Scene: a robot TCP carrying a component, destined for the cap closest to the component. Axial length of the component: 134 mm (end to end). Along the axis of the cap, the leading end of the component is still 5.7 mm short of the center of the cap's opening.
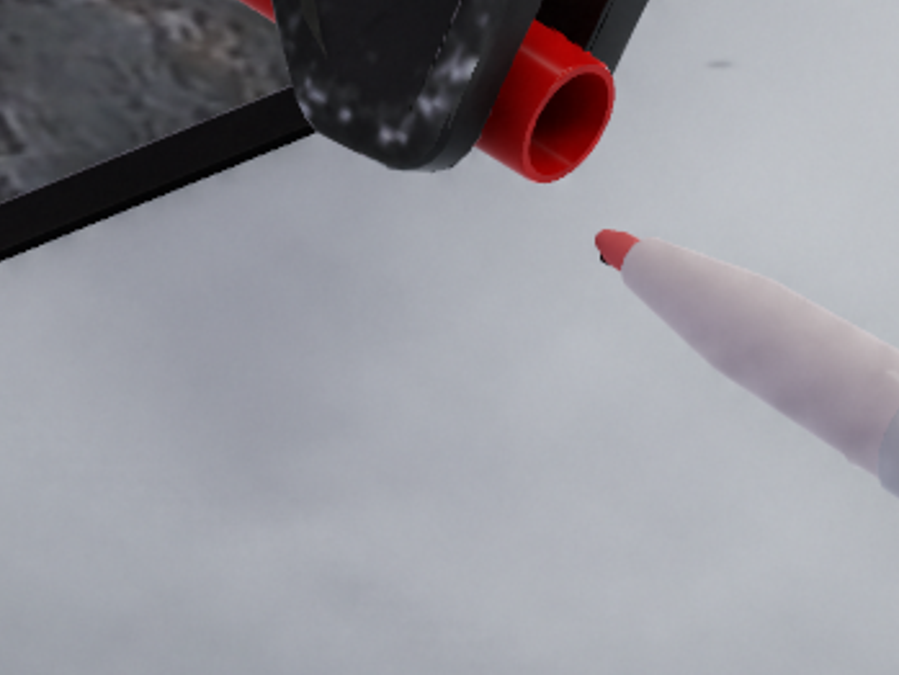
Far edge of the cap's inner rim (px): [594, 140]
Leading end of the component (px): [598, 236]

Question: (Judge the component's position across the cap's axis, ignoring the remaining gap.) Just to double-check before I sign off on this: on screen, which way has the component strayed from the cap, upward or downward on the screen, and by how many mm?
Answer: Downward, 6.0 mm

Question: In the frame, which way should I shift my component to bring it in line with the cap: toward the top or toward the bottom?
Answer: top
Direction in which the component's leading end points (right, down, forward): [-0.71, -0.44, 0.55]

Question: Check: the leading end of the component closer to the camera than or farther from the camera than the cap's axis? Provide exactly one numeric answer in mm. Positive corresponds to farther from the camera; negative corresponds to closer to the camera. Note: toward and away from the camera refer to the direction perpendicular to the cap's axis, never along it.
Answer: 3.1

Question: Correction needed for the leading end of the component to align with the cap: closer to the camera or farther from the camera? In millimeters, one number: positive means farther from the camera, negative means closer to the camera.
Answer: -3.1
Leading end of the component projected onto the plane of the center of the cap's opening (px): [544, 201]

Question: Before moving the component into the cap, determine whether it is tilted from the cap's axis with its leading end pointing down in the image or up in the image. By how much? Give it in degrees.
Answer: 1° down
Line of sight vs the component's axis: 58°
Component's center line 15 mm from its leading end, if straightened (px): [743, 329]
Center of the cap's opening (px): [568, 123]
